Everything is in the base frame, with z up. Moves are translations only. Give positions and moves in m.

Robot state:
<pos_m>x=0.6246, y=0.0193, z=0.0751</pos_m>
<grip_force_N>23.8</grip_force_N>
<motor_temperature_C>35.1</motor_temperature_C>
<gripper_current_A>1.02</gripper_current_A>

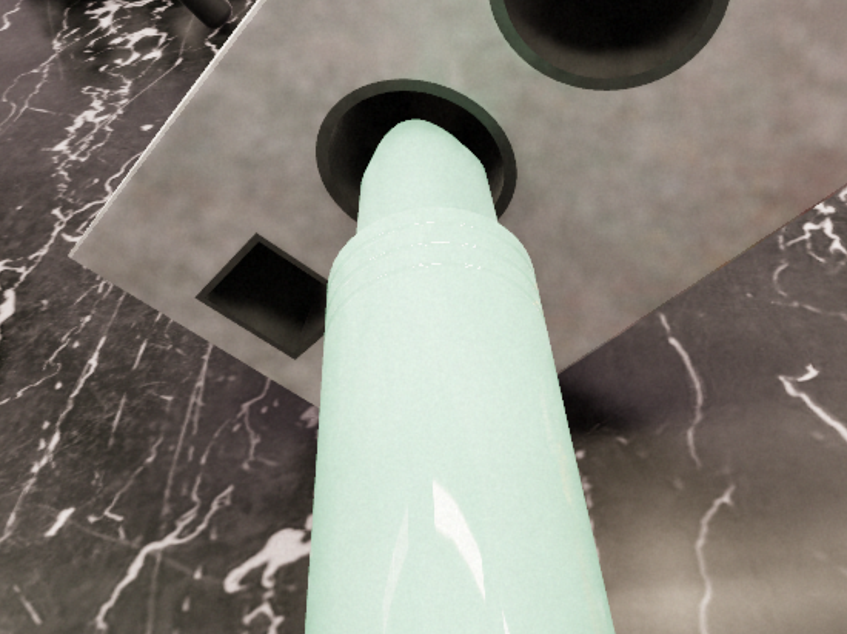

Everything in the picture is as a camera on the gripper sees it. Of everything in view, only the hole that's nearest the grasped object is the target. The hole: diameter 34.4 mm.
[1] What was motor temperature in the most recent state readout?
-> 35.1 C
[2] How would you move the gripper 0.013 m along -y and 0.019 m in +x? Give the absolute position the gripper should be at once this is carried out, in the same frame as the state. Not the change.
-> x=0.6436, y=0.0063, z=0.0751
